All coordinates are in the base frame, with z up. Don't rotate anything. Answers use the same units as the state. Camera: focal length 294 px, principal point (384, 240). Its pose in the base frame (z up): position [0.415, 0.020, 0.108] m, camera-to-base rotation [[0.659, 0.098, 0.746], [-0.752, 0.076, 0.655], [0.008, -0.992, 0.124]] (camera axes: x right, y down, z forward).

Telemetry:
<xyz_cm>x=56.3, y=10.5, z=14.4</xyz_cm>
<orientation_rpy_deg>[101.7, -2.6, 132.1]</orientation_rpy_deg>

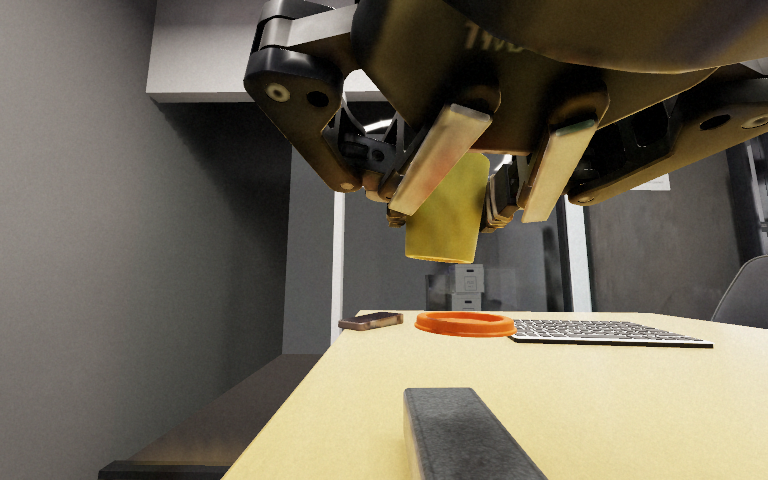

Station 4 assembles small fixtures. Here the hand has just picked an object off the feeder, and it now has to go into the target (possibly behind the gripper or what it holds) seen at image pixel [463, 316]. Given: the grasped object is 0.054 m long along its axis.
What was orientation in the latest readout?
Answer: [101.7, -2.6, 132.1]
